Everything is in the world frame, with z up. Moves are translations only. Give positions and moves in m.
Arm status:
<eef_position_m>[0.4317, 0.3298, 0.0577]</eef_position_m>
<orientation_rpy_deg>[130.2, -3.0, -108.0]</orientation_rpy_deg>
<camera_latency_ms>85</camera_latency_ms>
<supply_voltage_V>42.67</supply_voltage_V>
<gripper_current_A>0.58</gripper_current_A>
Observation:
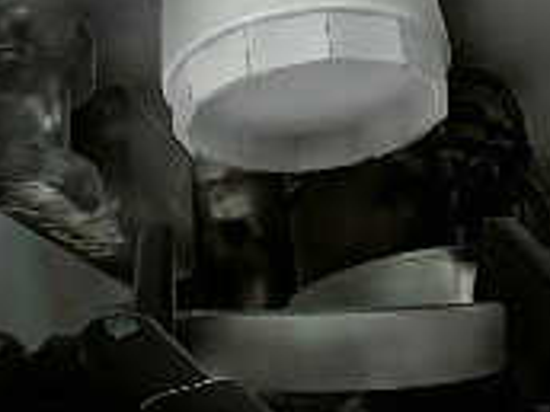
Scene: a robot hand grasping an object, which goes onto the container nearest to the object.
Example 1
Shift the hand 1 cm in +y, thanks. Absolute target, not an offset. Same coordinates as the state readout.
[0.4317, 0.3398, 0.0577]
